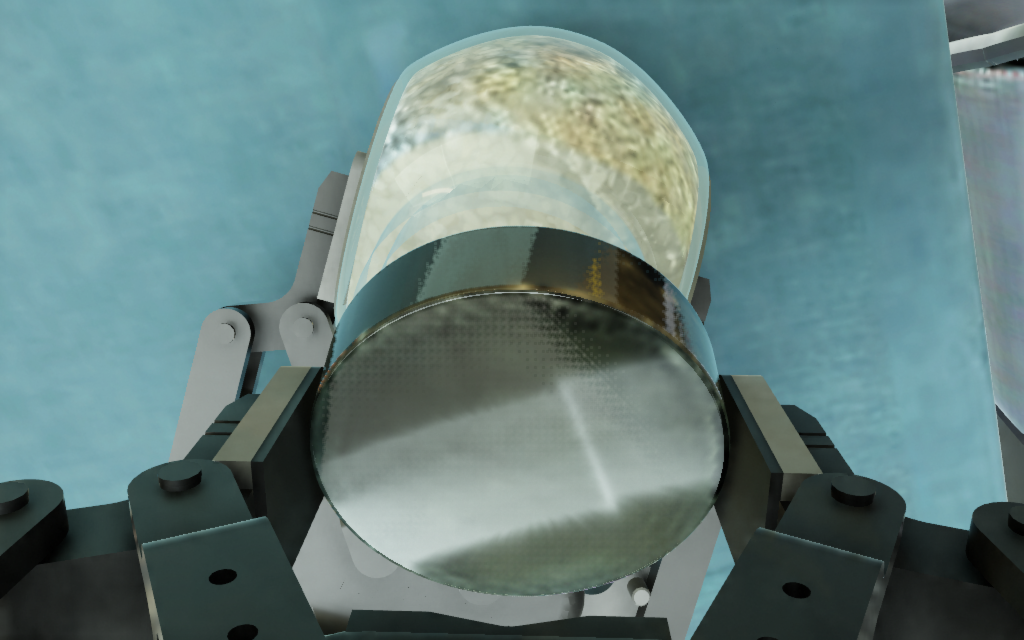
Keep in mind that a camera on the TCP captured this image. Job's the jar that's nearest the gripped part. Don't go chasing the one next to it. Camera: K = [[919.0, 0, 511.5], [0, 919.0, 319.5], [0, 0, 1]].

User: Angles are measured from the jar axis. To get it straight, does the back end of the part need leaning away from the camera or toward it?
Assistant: Toward the camera
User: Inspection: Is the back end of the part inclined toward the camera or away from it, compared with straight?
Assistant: The back end is inclined 11° away from the camera.
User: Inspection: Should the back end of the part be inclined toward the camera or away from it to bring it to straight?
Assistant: The back end should be inclined 11° toward the camera.
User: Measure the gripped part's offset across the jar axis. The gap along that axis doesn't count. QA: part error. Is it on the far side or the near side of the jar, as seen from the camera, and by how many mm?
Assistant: Near side, 2.5 mm
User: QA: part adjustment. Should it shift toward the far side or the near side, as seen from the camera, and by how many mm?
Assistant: Far side, 2.5 mm
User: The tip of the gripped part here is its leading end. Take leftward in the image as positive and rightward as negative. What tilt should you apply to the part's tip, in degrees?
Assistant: -2°
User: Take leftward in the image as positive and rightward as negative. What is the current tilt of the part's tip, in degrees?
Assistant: 2°
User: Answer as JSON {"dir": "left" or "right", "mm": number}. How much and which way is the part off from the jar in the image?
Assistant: {"dir": "right", "mm": 4.2}
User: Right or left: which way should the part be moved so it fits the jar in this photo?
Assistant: left
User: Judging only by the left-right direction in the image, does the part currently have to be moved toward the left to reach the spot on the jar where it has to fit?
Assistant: Yes
